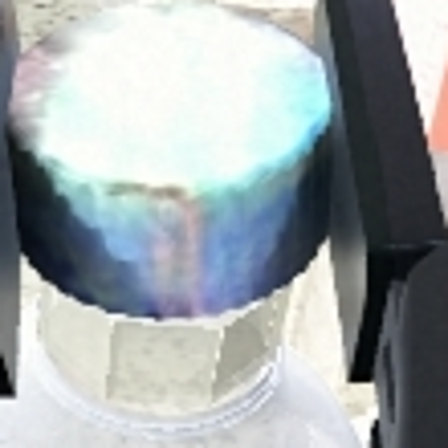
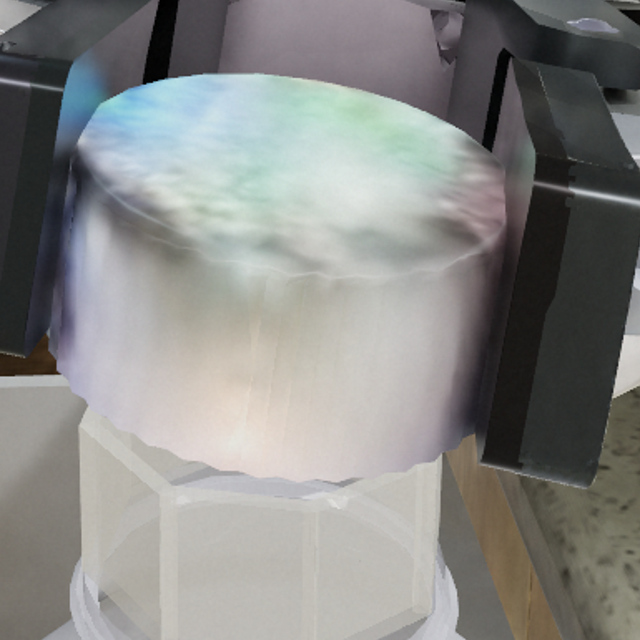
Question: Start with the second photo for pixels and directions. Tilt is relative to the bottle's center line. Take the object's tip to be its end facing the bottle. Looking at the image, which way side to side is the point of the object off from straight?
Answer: Left
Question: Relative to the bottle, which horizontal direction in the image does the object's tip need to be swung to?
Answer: Right
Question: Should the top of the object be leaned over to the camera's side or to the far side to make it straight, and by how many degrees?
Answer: To the far side, 2 degrees.
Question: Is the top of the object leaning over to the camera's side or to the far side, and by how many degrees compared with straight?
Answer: To the camera's side, 2 degrees.
